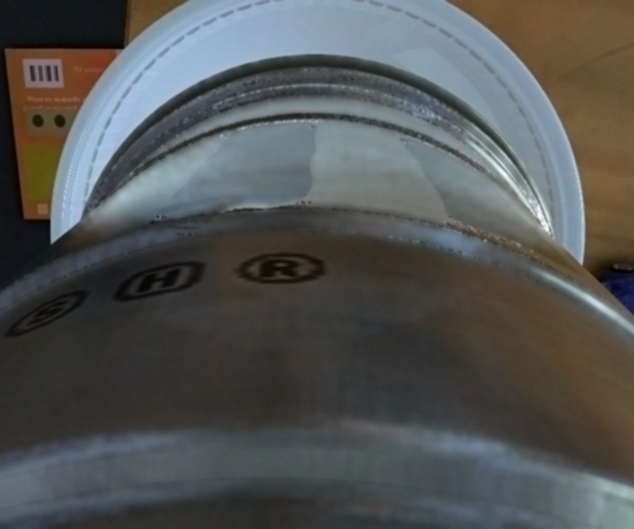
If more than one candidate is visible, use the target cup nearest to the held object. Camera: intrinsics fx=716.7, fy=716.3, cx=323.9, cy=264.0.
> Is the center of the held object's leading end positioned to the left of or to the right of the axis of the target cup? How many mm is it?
1 mm right
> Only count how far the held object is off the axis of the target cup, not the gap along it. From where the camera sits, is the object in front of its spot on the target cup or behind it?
behind
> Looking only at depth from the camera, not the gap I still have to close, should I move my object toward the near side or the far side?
Toward the near side.
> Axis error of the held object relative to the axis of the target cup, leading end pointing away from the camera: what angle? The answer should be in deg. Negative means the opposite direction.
0
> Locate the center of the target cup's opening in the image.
(316, 254)
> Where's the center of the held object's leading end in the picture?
(316, 307)
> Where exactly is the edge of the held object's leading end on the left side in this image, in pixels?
(72, 291)
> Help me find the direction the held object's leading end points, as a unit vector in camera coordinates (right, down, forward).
[0.01, -0.27, 0.96]
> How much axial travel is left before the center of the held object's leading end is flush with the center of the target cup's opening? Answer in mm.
Hard to tell from nearly end-on: probably 9 to 26 mm. A look from the side would settle it.
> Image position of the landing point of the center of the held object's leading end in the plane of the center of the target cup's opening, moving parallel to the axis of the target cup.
(317, 282)
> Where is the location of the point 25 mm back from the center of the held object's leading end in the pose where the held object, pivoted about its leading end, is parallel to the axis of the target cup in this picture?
(313, 356)
